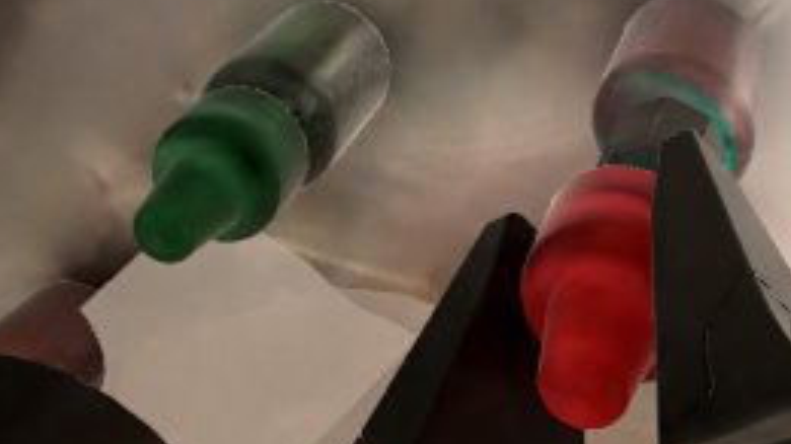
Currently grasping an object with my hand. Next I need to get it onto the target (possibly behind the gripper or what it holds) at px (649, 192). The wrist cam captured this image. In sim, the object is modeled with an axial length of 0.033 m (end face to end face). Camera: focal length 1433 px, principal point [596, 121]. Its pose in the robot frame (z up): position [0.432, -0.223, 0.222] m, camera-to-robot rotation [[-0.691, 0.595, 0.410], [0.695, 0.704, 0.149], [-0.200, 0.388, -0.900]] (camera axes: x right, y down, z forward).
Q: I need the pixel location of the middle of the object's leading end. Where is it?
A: [631, 241]
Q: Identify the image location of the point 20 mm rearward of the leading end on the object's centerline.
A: [597, 328]
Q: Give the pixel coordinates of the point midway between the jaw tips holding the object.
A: [607, 204]
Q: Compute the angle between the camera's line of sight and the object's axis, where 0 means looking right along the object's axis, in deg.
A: 30
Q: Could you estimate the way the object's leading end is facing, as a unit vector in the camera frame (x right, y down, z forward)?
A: [0.21, -0.39, 0.90]
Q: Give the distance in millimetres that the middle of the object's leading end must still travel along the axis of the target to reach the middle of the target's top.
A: 17.3 mm
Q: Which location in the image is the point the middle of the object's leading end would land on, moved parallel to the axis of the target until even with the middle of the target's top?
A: [655, 180]
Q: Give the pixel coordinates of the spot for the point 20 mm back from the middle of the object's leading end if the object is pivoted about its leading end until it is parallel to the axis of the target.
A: [598, 327]
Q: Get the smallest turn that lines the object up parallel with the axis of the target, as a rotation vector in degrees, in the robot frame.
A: [0, -1, 0]
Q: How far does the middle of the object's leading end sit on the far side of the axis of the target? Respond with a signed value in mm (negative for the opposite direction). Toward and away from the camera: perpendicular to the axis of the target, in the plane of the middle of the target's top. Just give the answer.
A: -2.0
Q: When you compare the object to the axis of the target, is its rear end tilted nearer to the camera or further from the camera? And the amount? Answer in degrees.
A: 1° further
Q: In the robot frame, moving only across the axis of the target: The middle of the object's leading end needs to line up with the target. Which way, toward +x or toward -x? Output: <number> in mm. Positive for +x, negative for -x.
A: 1.8
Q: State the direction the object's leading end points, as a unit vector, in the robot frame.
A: [-0.01, 0.00, -1.00]
